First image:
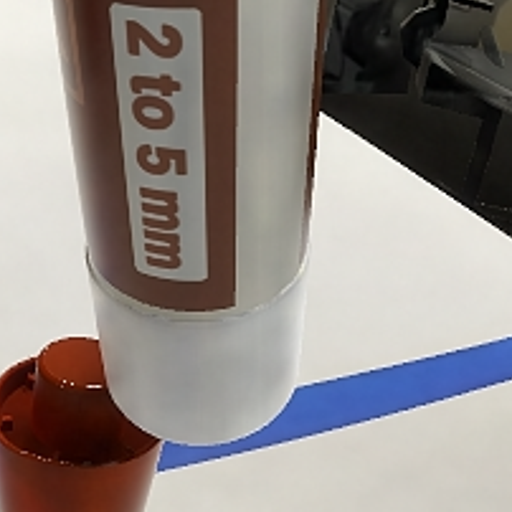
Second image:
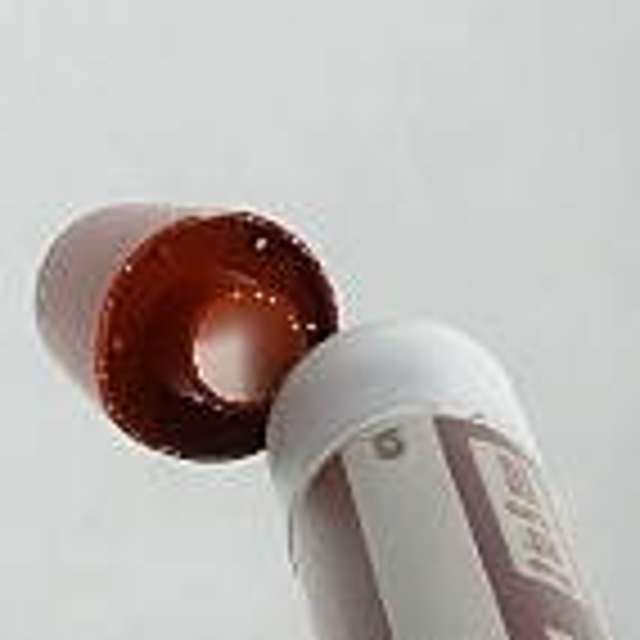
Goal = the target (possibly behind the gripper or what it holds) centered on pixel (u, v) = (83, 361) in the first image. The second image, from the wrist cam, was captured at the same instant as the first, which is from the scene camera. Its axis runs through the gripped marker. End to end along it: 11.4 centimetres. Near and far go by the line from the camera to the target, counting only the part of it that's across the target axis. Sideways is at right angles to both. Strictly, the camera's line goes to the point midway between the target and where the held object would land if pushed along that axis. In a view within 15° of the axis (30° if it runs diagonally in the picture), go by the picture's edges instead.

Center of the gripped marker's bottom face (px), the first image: (201,366)
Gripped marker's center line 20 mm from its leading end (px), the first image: (196,202)
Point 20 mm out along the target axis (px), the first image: (105,171)
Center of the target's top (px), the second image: (246,349)
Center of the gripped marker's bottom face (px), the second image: (392,435)
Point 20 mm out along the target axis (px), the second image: (351,392)
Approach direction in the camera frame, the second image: [-0.26, -0.20, 0.94]
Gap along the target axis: 3.4 mm
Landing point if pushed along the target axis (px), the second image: (373,427)
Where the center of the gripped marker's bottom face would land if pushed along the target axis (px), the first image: (195,395)
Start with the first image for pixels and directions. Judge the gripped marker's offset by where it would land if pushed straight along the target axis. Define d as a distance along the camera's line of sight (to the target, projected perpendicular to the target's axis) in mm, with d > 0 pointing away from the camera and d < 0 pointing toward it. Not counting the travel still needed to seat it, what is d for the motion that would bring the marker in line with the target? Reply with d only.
2.6
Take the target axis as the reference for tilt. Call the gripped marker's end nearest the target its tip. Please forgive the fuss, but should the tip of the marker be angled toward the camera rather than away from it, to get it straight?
Yes
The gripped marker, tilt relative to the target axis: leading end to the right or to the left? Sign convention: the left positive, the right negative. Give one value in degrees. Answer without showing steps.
-9
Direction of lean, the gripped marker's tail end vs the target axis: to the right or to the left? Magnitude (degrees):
Left, 9°
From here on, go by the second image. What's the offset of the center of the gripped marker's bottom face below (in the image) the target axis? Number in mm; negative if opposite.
+1.5
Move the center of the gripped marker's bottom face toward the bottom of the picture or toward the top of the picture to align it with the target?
Up
